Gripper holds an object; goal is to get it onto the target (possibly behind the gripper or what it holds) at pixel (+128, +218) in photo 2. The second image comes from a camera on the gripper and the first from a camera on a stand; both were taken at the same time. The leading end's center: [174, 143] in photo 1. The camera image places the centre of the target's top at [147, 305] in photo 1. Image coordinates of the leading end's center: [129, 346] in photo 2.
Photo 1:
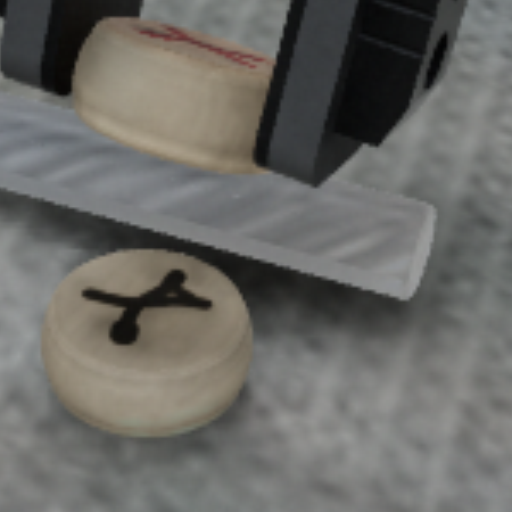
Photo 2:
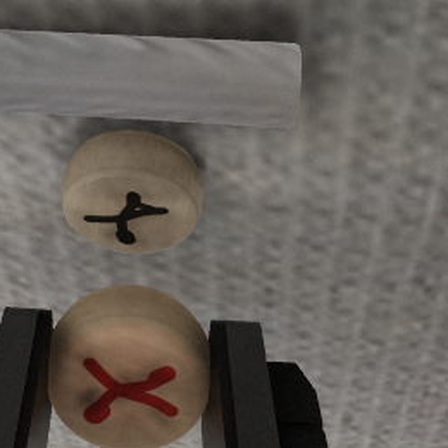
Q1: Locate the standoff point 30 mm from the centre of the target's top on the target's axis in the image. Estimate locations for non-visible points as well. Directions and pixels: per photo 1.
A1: [153, 92]

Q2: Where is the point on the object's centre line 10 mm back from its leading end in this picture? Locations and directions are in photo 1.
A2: [199, 56]

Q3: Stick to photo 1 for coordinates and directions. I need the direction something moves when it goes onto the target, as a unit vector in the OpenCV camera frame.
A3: [-0.03, 0.80, 0.60]

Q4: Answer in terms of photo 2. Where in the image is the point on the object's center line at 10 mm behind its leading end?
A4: [127, 386]

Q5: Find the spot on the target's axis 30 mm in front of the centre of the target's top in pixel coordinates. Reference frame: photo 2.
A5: [107, 377]

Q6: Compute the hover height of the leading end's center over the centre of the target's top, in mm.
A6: 24.3

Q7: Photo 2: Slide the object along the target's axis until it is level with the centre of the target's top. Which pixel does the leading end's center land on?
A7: [143, 220]

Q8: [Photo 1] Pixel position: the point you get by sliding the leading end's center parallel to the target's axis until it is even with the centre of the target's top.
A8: [168, 312]

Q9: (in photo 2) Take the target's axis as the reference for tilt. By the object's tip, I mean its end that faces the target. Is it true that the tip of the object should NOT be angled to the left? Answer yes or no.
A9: yes

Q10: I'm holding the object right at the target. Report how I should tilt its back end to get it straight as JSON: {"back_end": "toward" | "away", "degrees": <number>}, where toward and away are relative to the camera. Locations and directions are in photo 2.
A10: {"back_end": "away", "degrees": 27}

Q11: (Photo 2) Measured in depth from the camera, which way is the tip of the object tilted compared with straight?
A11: Away from the camera

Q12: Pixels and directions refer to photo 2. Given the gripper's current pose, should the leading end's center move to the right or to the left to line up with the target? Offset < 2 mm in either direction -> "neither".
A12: left

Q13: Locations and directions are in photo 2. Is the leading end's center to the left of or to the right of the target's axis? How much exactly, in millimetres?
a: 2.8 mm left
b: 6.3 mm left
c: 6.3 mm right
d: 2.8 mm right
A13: d

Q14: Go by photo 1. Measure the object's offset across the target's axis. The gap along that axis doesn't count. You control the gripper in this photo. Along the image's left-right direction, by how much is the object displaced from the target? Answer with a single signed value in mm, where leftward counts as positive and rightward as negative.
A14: -2.4 mm

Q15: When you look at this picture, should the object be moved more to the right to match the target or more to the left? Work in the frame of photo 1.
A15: left

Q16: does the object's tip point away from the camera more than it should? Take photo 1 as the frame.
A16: no
